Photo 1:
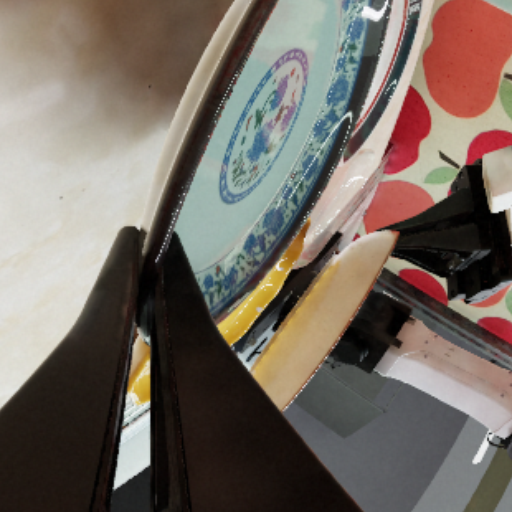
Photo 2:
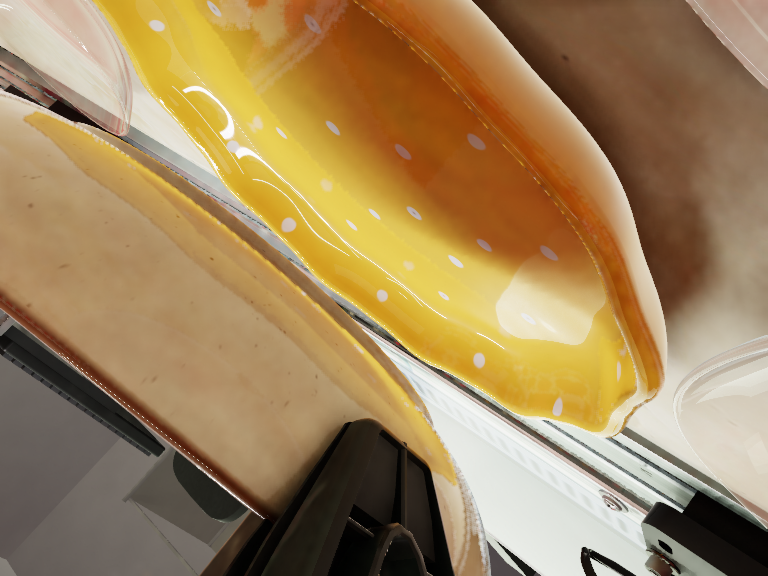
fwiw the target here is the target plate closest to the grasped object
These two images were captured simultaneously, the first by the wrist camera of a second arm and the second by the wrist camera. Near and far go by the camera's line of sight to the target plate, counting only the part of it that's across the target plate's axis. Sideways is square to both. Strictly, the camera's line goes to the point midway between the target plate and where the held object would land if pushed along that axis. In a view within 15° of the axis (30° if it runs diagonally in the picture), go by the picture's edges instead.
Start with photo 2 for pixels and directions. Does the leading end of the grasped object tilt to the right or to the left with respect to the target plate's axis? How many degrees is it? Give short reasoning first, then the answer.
Leading end at (247, 294)
30 mm back along its center line: (158, 396)
If it were straight, that would be at (154, 392)
The difference has a component of 6.0 px to the right
At about 4.56 px/mm, that's 6.0 / 4.56 = 1.3 mm
Its back end leans asin(1.3 / 30) = 2° that way, so its leading end points to the left
Answer: Left, 2°
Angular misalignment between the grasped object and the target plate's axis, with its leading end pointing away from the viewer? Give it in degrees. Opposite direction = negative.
+3
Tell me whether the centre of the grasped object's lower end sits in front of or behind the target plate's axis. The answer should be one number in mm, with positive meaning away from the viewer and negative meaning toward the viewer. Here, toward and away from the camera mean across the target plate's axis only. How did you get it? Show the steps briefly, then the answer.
Photo 2: leading end at (247, 294), target plate at (342, 202)
Photo 1: leading end at (294, 316), target plate at (230, 315)
Let g be the gap along the axis, d the offset away from photo 2's camera, and s the offset to the right in photo 2
s ≈ -1.7 mm
In photo 2 it looks 30.5 mm out along the axis: 0.96 g + 0.28 d = 30.5
In photo 1 it looks 27.7 mm across the axis (right is positive): -0.95 d + 0.32 s = 27.7
Solving: g = 40.4 mm, d = -29.7 mm
Answer: -29.7
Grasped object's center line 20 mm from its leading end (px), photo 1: (316, 331)
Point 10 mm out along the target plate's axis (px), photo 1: (239, 323)
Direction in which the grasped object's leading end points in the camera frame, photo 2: [0.60, -0.75, 0.28]
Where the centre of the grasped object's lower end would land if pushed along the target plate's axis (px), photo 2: (361, 172)
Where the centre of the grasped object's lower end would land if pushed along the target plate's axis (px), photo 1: (252, 285)
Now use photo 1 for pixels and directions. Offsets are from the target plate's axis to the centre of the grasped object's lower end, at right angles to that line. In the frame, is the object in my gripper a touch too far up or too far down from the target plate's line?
up
